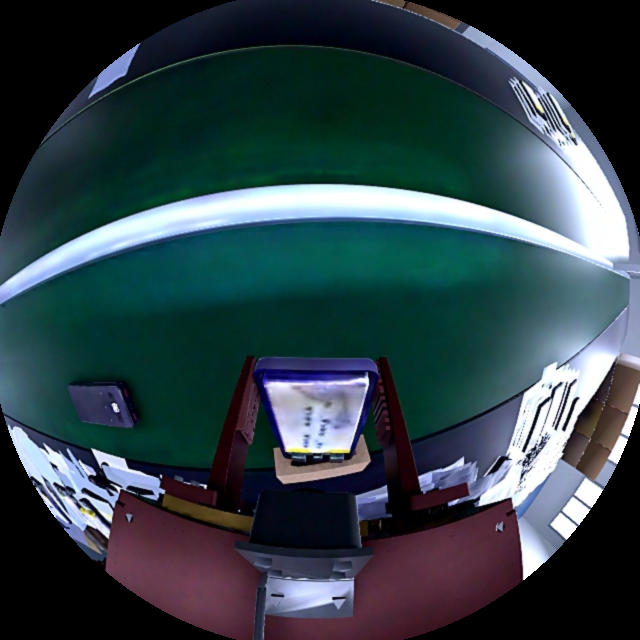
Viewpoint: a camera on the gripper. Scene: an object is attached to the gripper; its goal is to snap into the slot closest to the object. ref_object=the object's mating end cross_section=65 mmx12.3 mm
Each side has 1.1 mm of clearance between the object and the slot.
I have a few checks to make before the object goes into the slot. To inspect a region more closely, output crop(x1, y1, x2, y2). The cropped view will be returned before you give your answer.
crop(250, 330, 410, 490)
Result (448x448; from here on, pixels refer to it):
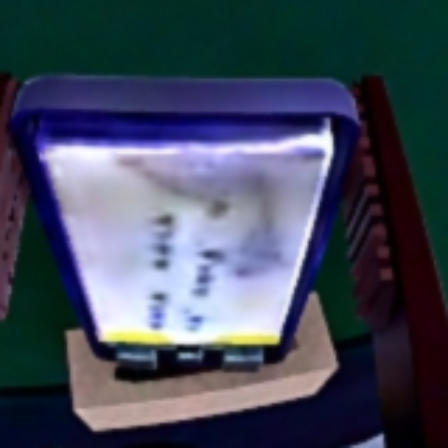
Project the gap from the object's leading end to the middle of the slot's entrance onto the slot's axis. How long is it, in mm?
Unclear from nearly end-on: probably 0 to 9 mm. A side view would help.
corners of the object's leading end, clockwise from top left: x=107, y=338, x=272, y=341, x=274, y=370, x=104, y=367
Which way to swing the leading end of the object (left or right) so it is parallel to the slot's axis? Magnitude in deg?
left, 1°
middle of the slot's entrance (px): x=202, y=353
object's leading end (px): x=189, y=356
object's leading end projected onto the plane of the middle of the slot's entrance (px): x=189, y=356
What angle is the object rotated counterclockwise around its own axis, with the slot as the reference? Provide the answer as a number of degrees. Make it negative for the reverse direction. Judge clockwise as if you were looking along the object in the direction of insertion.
-11
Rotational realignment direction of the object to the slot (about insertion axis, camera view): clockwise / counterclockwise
counterclockwise
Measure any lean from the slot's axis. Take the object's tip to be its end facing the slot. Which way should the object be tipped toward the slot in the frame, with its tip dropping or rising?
rising
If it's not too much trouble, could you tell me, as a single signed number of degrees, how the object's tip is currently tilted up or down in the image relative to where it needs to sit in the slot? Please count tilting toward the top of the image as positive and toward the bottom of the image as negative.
-4°
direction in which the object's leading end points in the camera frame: [0.00, 0.80, 0.60]
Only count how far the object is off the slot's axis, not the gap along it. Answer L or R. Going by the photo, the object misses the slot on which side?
L
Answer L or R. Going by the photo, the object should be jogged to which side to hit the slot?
R
